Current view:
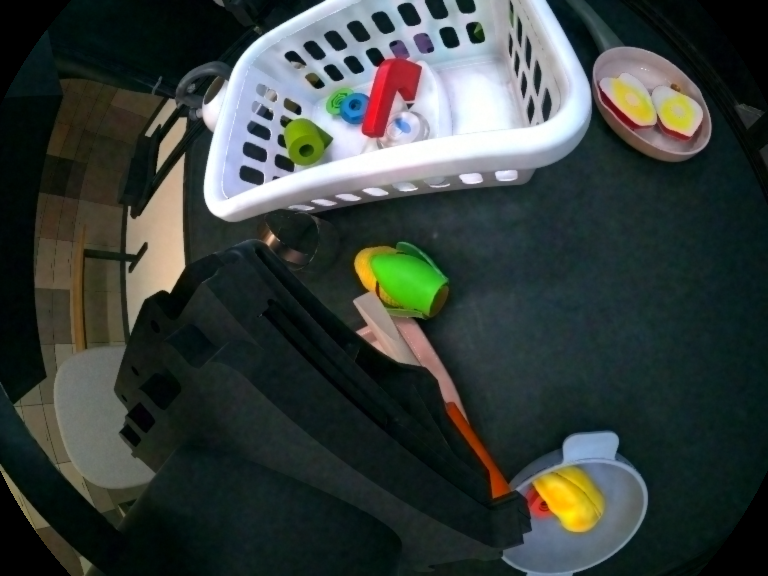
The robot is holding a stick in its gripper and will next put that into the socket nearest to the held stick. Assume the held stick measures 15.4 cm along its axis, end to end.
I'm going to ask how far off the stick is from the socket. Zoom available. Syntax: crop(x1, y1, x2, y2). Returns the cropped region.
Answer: crop(200, 60, 510, 370)
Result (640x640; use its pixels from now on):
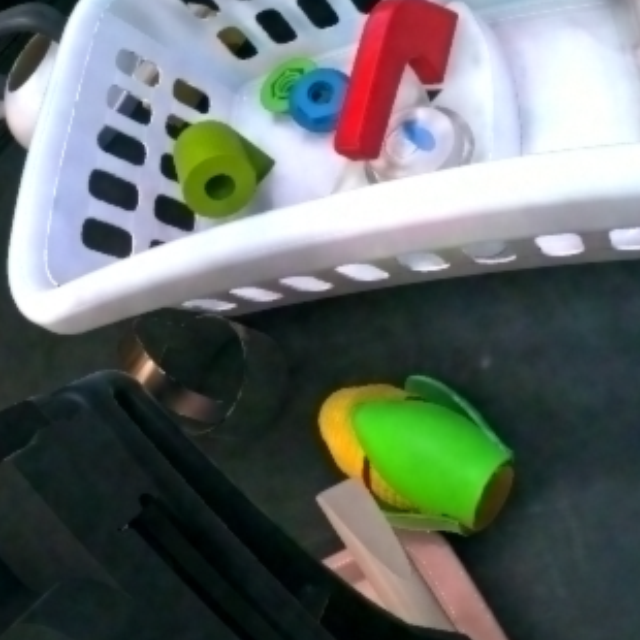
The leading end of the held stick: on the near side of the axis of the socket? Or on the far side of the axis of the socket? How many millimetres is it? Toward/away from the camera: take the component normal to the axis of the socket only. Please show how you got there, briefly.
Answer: Leading end at (336, 485), socket at (220, 187)
Gap along the axis ≈ 156.5 mm
Pushed straight in, it lands at (222, 190)
Its miss has a component of 3.8 px to the far side
Scale that way ≈ 1.92 px/mm
Offset = 3.8 / 1.92 = 2.0 mm
Answer: far side, 2.0 mm
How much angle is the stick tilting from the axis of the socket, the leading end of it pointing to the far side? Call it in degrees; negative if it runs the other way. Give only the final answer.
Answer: -18
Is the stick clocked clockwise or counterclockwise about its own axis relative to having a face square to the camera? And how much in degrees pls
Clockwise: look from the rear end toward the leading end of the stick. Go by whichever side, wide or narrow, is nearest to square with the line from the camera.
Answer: clockwise, 27 degrees
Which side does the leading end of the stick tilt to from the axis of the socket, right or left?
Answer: left
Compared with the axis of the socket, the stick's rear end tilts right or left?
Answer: right
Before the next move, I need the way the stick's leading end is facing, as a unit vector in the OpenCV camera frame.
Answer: [-0.54, -0.83, 0.18]
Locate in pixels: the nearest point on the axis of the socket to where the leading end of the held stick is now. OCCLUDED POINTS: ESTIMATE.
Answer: (334, 482)
